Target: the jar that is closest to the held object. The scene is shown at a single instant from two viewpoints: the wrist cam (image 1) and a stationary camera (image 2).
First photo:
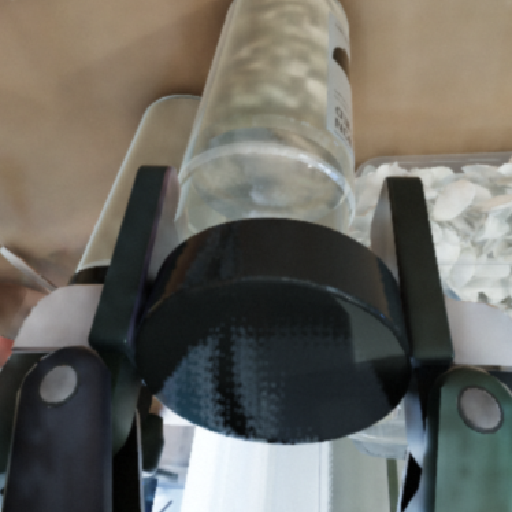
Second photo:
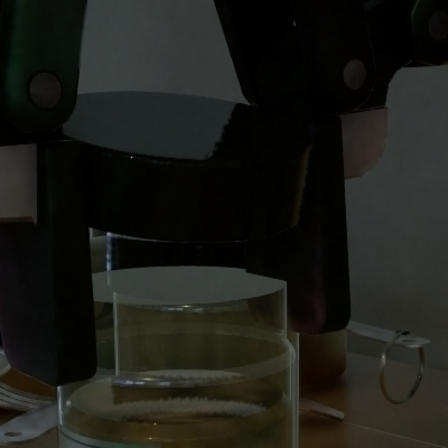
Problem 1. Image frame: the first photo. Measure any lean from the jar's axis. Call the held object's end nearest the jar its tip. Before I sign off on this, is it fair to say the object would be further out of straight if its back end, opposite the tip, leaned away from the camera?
No

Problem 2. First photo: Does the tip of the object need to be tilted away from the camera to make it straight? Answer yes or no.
no

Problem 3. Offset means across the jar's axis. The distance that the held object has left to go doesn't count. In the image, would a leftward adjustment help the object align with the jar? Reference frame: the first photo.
Yes

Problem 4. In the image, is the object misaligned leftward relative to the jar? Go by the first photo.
No

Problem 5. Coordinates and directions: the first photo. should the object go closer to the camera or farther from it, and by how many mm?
farther from the camera, 8.5 mm
